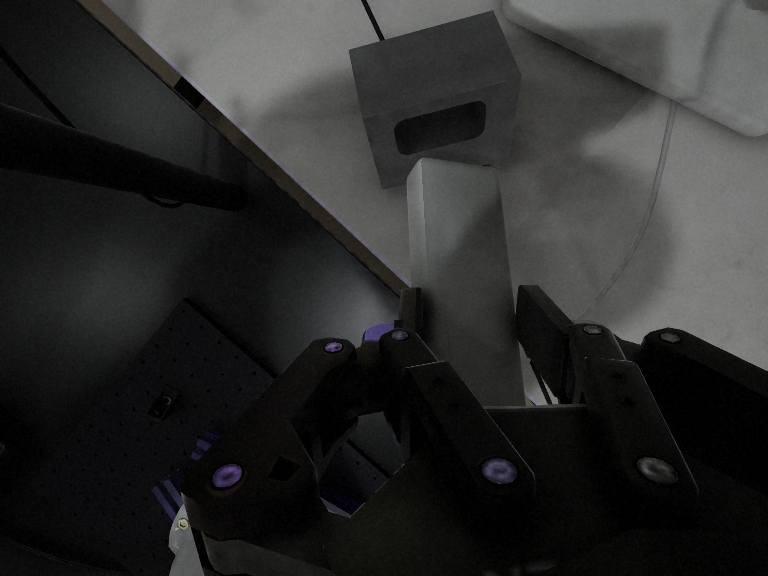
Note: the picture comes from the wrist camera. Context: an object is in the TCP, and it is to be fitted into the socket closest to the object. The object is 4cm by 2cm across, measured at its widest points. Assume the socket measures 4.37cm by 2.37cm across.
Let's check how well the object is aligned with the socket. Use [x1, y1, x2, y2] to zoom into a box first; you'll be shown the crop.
[280, 30, 740, 490]
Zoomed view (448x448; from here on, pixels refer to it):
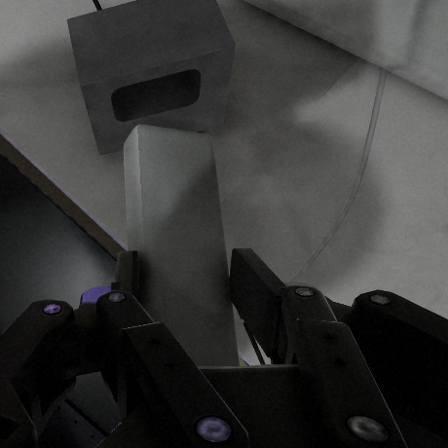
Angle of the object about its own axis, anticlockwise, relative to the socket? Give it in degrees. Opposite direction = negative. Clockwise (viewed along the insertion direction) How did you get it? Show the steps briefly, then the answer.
Across its leading end, its midline runs from (130, 130) to (203, 141)
Matched to the socket, that would run from (127, 140) to (208, 132)
So it's rolled about 25° clockwise
Answer: -25
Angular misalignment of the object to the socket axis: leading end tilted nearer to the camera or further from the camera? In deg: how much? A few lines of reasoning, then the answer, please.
If it were straight, the object would be seen about 53° from end-on
It's seen about 59° from end-on
Its tail end leans 59 - 53 = 6° further from the camera, so its leading end points nearer to the camera
Answer: 6° nearer
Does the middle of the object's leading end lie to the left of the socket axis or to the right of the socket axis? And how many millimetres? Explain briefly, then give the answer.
Leading end at (167, 136), socket at (156, 96)
Gap along the axis ≈ 25.1 mm
Pushed straight in, it lands at (155, 96)
Its miss has a component of 0.4 px to the left
Scale that way ≈ 2.1 px/mm
Offset = 0.4 / 2.1 = 0.2 mm
Answer: 0.2 mm left
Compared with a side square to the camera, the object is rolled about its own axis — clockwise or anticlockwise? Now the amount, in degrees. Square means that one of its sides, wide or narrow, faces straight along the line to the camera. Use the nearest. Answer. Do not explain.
28° clockwise
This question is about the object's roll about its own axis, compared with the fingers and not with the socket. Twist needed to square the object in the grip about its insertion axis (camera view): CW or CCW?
CCW
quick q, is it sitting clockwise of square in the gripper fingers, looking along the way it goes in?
yes
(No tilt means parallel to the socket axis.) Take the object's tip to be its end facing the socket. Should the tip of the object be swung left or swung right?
It should be swung left.
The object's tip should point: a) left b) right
a
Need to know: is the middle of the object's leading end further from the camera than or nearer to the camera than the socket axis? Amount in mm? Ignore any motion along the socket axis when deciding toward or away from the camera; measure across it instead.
0.4 mm nearer
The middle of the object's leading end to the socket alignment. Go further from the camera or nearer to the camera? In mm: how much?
0.4 mm further
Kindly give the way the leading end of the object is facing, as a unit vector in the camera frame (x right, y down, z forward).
[-0.03, -0.96, 0.28]
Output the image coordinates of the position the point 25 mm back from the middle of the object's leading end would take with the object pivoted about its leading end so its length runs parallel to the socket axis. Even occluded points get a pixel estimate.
(180, 180)
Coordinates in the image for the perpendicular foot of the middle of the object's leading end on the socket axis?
(168, 136)
